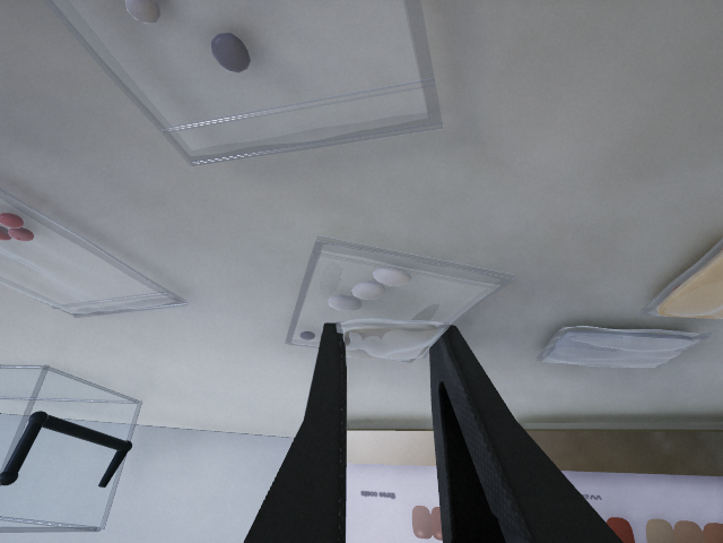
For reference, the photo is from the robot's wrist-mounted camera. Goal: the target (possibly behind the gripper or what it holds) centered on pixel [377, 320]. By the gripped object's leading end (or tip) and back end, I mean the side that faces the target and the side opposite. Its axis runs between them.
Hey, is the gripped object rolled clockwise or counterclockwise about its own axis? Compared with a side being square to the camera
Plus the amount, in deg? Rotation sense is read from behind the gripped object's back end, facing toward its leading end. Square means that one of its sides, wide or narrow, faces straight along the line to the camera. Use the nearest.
Clockwise, 4°

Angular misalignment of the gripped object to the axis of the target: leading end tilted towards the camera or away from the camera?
Towards

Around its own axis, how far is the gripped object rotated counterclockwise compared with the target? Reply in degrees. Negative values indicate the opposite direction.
12

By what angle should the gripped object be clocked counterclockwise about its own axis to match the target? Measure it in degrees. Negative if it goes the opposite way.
-12

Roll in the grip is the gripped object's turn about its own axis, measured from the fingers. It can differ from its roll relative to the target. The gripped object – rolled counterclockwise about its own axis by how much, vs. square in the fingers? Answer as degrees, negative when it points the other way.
5

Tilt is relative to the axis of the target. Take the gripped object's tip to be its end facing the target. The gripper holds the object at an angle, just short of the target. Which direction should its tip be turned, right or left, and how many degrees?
Right, 4 degrees

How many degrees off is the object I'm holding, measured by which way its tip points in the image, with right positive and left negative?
-4°
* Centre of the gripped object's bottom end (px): (387, 332)
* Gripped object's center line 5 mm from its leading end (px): (388, 349)
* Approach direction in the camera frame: [0.08, -0.88, 0.47]
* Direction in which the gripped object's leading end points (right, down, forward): [0.00, -0.93, 0.36]
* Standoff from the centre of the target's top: 4 mm
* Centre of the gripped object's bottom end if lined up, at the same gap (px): (376, 332)
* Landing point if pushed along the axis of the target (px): (388, 320)
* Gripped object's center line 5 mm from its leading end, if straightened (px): (386, 349)
